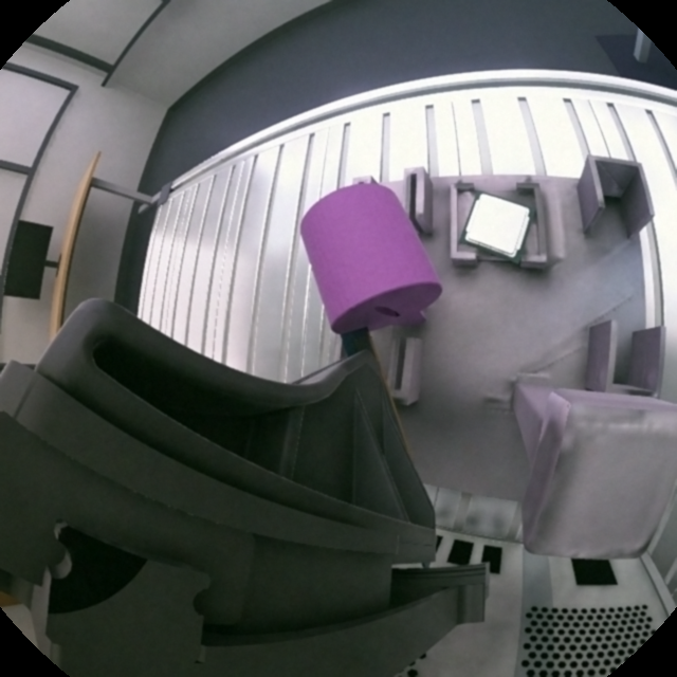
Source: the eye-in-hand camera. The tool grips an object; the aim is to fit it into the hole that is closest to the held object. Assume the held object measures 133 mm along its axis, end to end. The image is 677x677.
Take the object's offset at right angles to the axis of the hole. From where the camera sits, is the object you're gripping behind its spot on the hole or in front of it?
In front

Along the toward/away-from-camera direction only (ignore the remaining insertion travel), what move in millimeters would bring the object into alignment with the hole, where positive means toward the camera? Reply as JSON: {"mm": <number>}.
{"mm": -5.1}

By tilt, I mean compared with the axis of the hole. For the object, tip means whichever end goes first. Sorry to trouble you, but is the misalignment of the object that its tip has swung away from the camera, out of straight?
No

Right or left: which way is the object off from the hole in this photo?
It's off to the left.

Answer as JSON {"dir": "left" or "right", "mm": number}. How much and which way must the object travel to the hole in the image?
{"dir": "right", "mm": 17.1}
